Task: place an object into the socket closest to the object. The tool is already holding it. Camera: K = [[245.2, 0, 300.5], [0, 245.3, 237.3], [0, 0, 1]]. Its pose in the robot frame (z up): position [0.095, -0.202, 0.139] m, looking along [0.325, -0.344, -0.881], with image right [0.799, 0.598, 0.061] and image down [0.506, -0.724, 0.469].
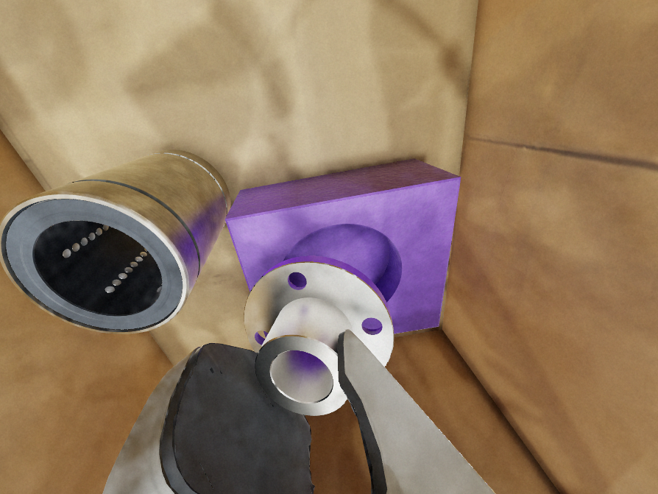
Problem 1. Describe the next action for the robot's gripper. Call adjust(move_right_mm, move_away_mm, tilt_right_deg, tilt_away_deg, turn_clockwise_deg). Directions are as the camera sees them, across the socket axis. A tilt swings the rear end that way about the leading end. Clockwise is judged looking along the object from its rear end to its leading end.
adjust(14.2, 3.7, 14, 15, 0)
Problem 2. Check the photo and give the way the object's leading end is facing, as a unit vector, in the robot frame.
[0.34, 0.02, -0.94]
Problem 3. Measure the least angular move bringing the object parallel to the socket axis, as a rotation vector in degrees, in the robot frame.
[-1, 20, 0]
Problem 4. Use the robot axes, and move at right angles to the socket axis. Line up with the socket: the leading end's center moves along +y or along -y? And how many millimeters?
+y, 9 mm
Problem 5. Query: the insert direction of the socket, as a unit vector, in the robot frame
[0.00, 0.00, -1.00]
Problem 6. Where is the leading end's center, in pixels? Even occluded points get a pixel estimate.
(316, 322)
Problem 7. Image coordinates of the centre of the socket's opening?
(340, 280)
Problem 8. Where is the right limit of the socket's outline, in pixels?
(402, 266)
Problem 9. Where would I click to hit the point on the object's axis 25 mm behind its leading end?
(301, 374)
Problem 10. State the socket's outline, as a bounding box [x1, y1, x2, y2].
[278, 224, 401, 324]
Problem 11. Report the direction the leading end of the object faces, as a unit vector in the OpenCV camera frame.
[0.23, -0.28, 0.93]
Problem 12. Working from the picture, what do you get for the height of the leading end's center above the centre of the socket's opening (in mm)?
26 mm
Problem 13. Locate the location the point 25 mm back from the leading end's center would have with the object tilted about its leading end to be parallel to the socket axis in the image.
(326, 387)
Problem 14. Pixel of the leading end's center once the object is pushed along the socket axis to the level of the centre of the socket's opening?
(310, 280)
